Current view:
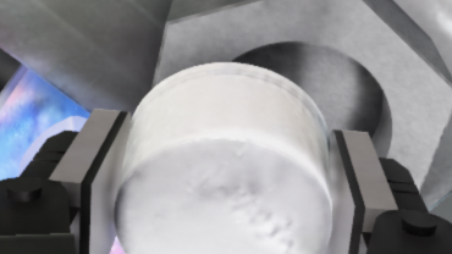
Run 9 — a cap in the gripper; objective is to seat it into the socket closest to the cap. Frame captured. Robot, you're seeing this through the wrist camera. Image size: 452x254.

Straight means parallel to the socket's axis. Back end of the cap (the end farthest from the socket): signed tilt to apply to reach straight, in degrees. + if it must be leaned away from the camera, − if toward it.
-7°

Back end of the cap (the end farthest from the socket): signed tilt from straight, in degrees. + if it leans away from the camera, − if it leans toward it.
7°

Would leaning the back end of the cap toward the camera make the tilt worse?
No

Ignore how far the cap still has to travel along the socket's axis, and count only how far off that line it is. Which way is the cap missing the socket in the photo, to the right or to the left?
It's missing it to the left.

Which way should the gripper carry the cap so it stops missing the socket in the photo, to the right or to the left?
It should carry it to the right.

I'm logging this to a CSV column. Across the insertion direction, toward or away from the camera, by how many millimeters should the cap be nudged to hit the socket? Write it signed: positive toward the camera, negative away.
-1
